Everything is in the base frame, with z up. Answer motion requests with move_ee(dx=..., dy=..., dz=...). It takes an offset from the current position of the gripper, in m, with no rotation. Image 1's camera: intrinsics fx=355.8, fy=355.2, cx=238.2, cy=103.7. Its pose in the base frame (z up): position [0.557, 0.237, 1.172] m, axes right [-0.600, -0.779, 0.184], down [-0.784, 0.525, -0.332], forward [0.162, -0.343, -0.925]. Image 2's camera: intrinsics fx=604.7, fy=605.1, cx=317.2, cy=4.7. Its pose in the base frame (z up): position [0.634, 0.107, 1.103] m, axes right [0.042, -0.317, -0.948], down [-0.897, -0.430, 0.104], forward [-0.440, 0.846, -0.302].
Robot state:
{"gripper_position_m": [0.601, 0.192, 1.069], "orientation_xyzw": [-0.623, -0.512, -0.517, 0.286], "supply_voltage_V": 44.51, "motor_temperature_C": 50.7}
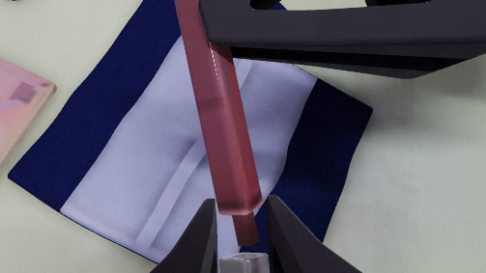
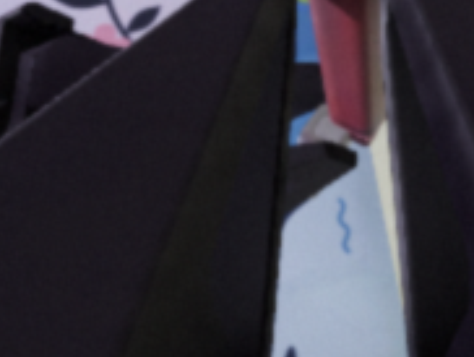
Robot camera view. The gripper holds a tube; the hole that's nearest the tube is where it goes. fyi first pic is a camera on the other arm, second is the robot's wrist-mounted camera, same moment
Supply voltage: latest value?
44.51 V
